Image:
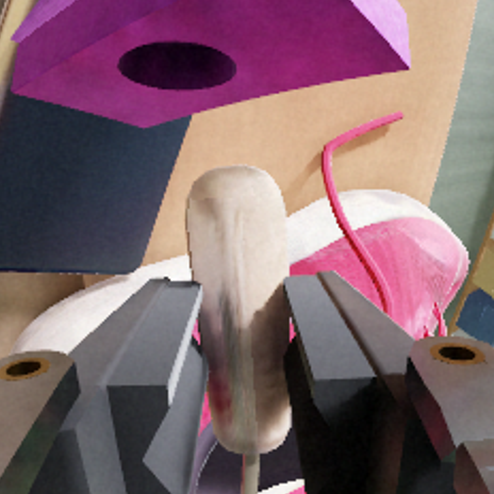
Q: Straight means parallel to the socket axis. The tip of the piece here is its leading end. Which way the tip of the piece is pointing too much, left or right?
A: It points too much to the left.
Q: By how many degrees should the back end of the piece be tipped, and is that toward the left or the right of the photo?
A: 8°, toward the left.
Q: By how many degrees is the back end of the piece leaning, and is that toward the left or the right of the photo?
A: 8°, toward the right.
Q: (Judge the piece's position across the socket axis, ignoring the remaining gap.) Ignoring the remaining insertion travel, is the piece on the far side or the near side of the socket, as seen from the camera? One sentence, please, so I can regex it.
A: It is on the near side.
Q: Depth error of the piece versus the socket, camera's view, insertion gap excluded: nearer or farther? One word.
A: nearer
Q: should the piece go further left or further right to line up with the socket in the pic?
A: further left
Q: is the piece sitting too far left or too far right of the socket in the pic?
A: too far right
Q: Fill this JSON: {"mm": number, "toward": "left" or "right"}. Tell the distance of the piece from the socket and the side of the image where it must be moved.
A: {"mm": 13.2, "toward": "left"}
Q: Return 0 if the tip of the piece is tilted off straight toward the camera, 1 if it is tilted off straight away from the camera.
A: 0
